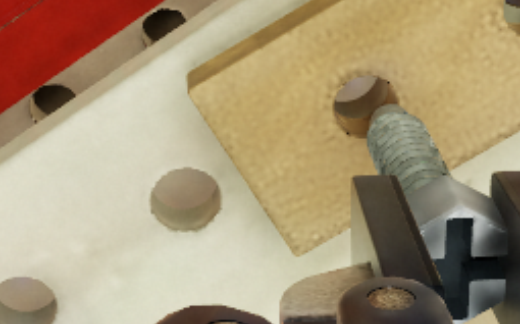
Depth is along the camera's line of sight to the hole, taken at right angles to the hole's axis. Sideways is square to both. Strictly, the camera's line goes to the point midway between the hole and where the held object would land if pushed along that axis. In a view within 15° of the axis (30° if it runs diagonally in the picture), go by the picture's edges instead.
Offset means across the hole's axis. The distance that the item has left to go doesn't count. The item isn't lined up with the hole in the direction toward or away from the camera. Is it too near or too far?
Too far

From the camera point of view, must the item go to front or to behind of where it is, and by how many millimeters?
To front, 2.2 mm

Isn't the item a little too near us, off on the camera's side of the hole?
No

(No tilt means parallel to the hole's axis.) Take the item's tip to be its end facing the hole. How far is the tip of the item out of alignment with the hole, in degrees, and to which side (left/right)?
2 degrees, right

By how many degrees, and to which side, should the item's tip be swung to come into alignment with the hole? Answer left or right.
2 degrees, left

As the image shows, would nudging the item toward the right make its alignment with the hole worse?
Yes
